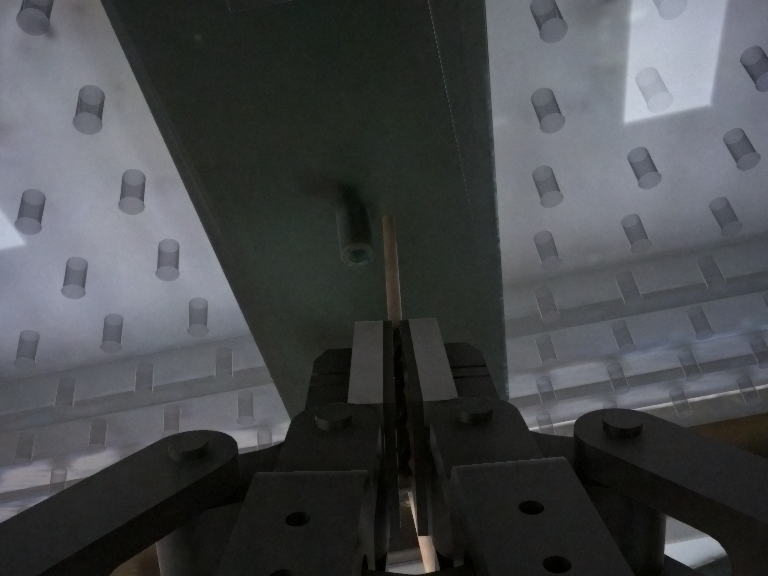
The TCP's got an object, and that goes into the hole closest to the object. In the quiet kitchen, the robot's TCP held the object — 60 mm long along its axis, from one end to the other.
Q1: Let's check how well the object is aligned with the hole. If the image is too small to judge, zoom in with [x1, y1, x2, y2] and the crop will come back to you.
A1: [230, 0, 570, 340]
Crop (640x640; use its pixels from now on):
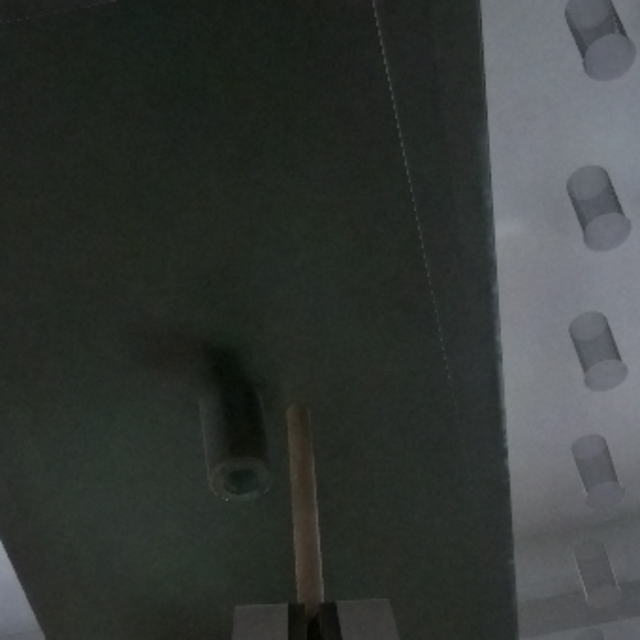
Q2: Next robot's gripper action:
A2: Swing the object's back end 4° right and 3° to the far side, pivoting on its leading end. Move the object 7.7 mm left and 20.8 mm to the far side. Then slide it straight in.
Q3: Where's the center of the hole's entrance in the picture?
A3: (241, 481)
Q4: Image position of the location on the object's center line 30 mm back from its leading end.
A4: (312, 623)
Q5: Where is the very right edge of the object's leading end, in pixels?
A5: (309, 409)
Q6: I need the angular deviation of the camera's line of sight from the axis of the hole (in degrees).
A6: 48°
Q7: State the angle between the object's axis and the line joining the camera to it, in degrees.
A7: 42°
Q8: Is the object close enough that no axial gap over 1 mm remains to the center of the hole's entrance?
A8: no
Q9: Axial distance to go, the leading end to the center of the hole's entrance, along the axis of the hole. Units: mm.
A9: 9.8 mm
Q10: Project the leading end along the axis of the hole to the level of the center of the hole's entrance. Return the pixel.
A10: (287, 348)
